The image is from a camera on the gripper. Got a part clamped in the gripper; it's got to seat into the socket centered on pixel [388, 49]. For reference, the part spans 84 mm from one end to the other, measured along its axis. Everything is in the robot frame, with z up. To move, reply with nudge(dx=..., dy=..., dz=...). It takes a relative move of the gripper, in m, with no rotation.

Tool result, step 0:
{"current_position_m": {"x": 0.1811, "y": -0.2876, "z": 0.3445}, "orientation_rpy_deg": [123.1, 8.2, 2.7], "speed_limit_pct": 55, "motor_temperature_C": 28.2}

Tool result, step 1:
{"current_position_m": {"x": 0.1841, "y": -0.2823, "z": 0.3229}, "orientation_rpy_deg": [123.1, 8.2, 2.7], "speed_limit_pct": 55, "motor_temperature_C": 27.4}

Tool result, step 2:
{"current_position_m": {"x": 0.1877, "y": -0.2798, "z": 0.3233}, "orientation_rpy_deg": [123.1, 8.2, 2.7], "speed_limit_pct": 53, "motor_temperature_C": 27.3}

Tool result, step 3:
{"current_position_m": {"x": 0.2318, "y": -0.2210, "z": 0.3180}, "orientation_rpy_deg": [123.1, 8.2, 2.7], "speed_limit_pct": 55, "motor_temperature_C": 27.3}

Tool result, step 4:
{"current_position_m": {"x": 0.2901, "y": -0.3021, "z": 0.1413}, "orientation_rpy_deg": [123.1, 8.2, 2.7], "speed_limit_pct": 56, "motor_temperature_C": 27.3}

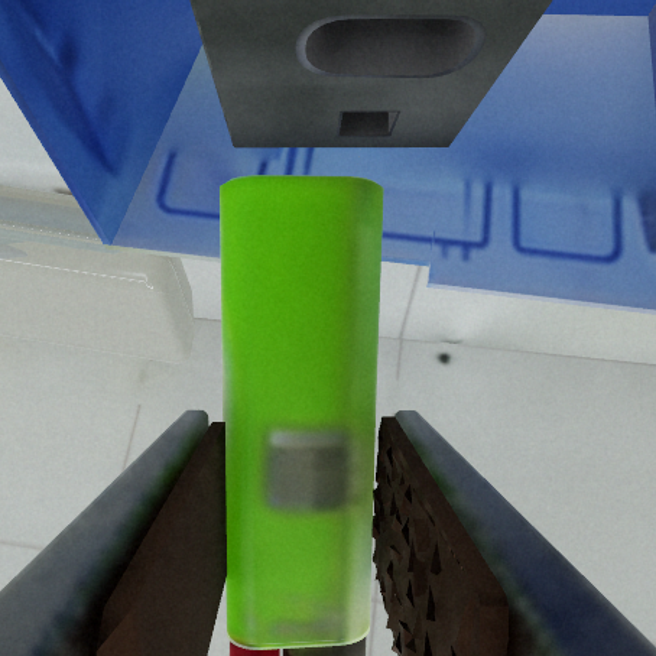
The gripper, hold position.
nudge(dx=0.0000, dy=0.0000, dz=0.0000)
